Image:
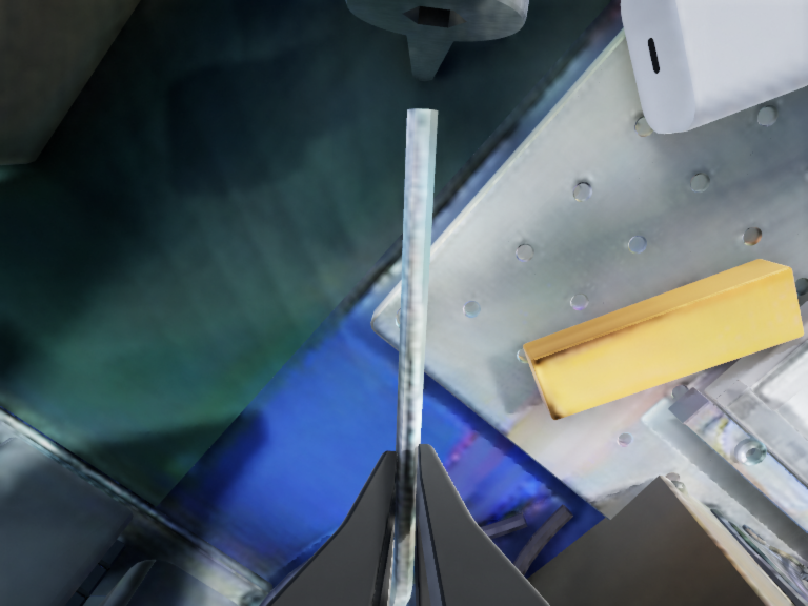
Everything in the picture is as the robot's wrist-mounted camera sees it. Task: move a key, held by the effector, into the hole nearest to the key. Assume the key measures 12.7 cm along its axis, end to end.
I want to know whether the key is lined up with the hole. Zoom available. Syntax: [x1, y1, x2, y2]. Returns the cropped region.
[270, 0, 640, 370]
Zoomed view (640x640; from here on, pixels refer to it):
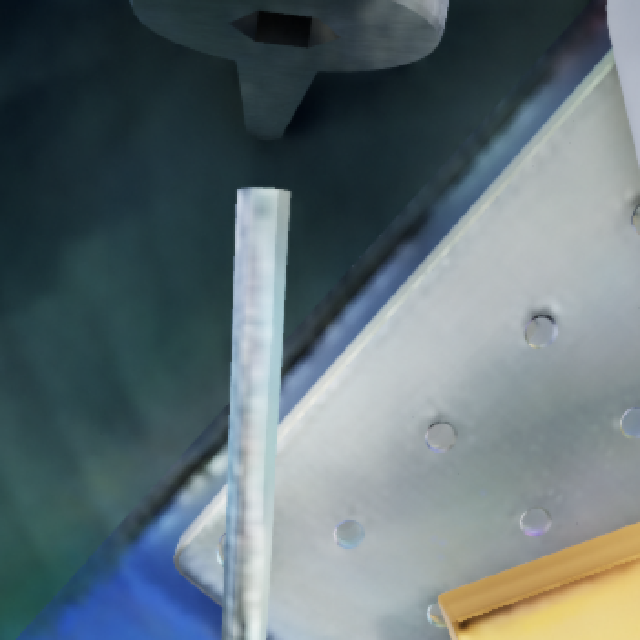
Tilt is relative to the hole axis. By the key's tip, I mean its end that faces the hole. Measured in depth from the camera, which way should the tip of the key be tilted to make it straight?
Away from the camera
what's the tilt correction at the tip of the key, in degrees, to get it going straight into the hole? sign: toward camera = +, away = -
-1.9°
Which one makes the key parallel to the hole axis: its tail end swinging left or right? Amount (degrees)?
4.4 degrees left
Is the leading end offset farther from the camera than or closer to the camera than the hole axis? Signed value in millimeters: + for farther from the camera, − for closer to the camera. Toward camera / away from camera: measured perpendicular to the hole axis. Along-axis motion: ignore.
+0.4
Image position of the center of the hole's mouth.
(284, 30)
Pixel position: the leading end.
(263, 190)
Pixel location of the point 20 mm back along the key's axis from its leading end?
(255, 380)
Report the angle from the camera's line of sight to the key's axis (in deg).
86.2
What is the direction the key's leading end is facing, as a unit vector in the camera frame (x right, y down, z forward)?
[0.04, -0.95, -0.32]
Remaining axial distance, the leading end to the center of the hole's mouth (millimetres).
14.9 mm
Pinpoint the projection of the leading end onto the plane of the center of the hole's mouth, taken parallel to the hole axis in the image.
(282, 31)
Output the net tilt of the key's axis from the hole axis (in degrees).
4.8
